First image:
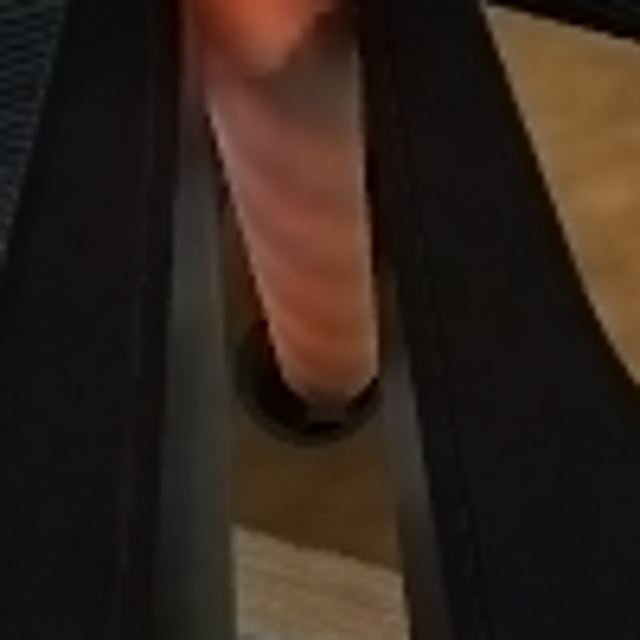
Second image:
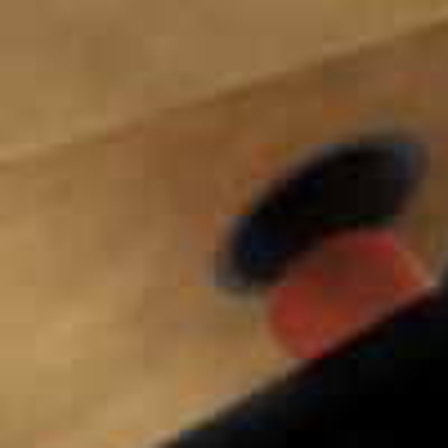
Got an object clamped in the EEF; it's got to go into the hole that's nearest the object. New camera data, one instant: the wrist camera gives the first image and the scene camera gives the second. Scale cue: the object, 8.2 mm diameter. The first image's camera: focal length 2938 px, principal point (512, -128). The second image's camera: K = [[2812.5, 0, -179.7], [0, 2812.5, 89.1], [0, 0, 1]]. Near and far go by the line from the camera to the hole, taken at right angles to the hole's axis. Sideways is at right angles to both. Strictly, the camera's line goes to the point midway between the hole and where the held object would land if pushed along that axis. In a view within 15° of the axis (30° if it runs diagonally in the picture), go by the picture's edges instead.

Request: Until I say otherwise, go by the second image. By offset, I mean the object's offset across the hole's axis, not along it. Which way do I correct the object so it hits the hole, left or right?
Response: right
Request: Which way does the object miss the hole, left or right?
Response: left
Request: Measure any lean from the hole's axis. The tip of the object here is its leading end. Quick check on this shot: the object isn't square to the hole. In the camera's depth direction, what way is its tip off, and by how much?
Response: Away from the camera, 8°
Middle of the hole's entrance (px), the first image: (312, 370)
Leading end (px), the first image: (329, 353)
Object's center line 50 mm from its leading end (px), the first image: (313, 248)
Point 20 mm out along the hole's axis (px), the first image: (302, 301)
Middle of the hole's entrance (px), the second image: (320, 216)
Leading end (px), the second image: (332, 286)
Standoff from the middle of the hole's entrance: 3.6 mm
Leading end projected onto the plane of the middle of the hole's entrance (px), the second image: (295, 232)
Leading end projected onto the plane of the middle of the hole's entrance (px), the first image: (330, 365)
